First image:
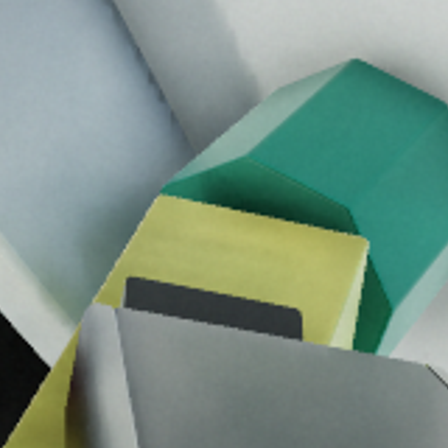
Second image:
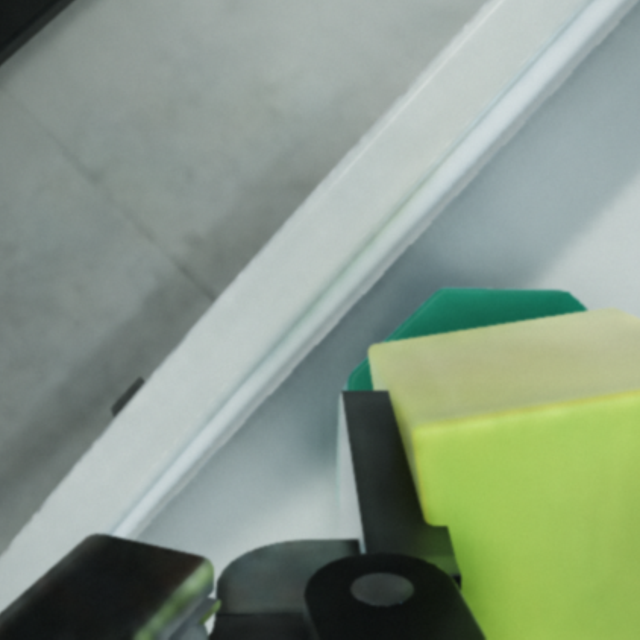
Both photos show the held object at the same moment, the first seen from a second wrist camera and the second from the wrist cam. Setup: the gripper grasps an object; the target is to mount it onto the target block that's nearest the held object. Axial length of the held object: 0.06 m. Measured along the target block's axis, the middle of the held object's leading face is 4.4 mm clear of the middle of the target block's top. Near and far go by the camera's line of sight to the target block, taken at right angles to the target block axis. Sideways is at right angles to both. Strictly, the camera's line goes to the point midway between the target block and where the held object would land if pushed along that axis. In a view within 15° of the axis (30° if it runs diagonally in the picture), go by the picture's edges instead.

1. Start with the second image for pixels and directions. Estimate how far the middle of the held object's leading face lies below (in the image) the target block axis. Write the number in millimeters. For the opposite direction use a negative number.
0
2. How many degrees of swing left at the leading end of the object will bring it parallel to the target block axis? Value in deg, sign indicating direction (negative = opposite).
-1
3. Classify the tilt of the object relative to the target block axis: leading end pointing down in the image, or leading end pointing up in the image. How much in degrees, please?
up, 11°
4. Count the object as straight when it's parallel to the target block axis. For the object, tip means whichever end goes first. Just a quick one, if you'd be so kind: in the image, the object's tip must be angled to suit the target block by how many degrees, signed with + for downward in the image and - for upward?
+11°
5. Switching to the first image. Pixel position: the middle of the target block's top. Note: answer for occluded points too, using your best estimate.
(263,293)
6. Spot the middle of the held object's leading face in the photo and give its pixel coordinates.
(252,307)
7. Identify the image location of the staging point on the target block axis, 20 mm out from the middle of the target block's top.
(199,360)
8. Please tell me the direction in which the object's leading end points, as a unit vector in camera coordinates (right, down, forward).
[0.24, -0.57, 0.78]
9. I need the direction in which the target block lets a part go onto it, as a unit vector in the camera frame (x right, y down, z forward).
[0.42, -0.51, 0.75]
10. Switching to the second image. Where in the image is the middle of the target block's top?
(506,447)
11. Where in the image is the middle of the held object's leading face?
(512,449)
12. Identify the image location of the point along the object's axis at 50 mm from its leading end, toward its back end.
(597,548)
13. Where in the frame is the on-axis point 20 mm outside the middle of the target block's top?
(529,441)
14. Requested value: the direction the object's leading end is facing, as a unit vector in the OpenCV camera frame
[0.00, 0.06, 1.00]
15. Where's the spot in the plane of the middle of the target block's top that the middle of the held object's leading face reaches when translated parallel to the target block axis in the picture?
(507,450)
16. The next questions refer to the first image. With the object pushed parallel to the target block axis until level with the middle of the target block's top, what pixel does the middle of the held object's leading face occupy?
(265,293)
